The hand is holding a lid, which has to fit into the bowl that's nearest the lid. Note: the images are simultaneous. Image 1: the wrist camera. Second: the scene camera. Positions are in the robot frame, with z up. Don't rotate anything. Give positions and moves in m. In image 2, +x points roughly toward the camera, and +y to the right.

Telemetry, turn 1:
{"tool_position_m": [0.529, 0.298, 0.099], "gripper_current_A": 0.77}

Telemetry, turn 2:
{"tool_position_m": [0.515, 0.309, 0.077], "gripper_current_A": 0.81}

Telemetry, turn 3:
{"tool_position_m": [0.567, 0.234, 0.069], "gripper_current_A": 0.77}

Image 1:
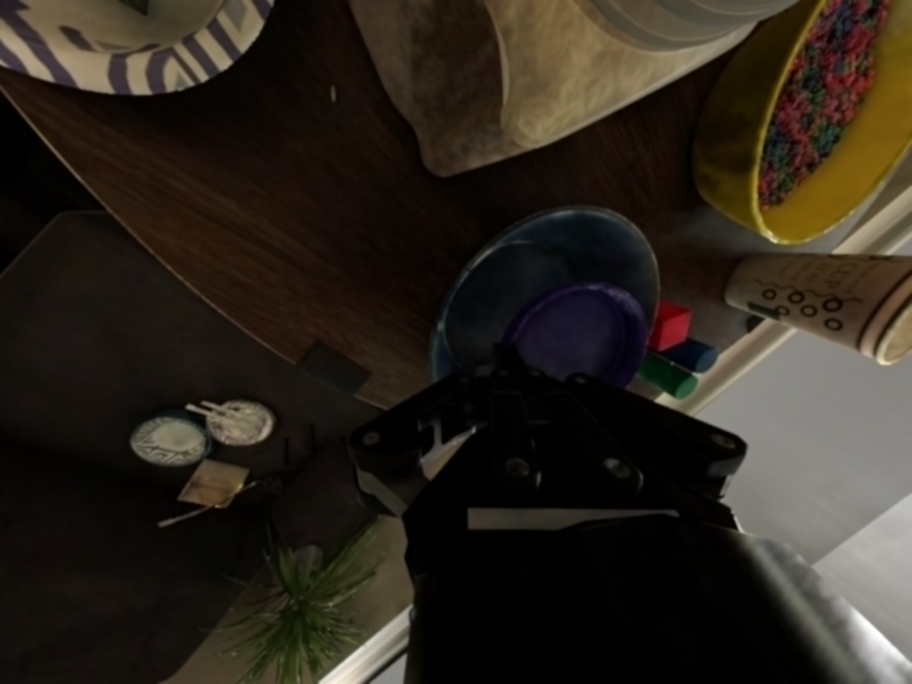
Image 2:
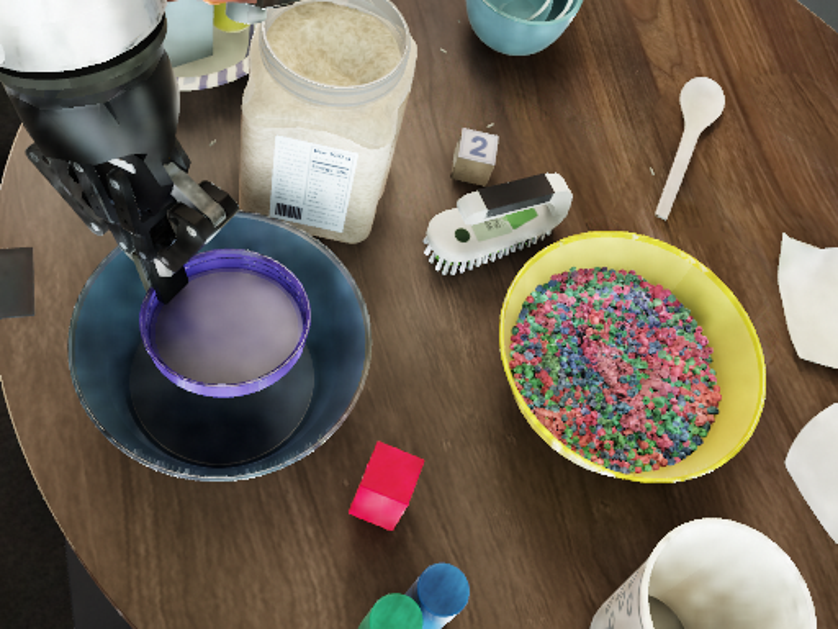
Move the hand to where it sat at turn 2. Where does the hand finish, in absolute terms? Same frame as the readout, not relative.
[0.515, 0.309, 0.077]
